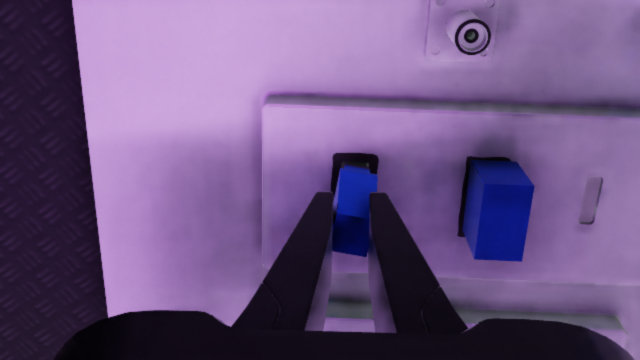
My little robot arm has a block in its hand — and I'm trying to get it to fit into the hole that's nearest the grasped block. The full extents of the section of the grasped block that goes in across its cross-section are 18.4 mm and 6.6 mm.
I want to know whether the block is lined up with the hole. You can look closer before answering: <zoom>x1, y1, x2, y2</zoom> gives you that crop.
<zoom>260, 110, 430, 280</zoom>
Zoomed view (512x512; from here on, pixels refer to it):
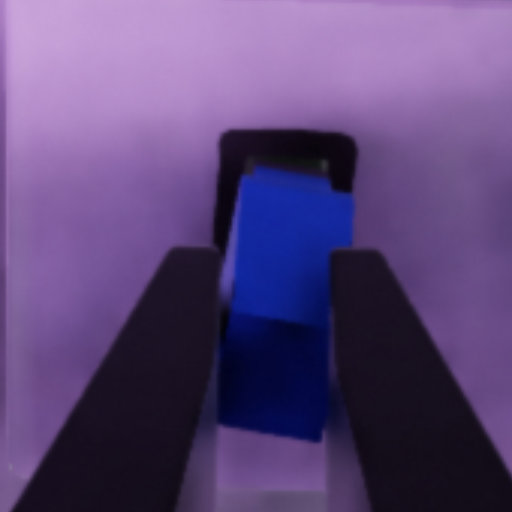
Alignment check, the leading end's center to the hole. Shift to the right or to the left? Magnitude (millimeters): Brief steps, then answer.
Leading end at (272, 260), hole at (281, 256)
Gap along the axis ≈ 1.7 mm
Pushed straight in, it lands at (272, 252)
Its miss has a component of 8.9 px to the left
Scale that way ≈ 11.04 px/mm
Offset = 8.9 / 11.04 = 0.8 mm
Answer: right, 0.8 mm
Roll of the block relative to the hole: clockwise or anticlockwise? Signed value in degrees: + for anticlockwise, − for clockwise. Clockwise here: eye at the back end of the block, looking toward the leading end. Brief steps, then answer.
Across its leading end, its midline runs from (236, 254) to (308, 266)
Matched to the hole, that would run from (236, 258) to (309, 261)
So it's rolled about 8° clockwise
Answer: -8
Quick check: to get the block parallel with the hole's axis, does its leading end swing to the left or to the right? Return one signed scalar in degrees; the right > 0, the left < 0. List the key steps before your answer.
Leading end at (272, 260)
20 mm back along its center line: (275, 347)
If it were straight, that would be at (274, 362)
The difference has a component of 0.8 px to the right
At about 12.46 px/mm, that's 0.8 / 12.46 = 0.1 mm
Its back end leans asin(0.1 / 20) = 0° that way
Answer: 0
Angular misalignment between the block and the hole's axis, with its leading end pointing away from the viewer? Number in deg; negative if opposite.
4
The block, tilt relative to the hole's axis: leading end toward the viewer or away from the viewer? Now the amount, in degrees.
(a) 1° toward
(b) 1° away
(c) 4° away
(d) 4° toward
c
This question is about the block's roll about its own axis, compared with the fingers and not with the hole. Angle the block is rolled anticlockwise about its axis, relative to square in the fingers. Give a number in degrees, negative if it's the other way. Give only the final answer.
-10
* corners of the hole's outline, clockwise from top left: (244, 154), (329, 158), (316, 354), (235, 350)
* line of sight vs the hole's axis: 24°
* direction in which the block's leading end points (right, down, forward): [0.03, -0.33, 0.94]
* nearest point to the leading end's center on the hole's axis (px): (281, 264)
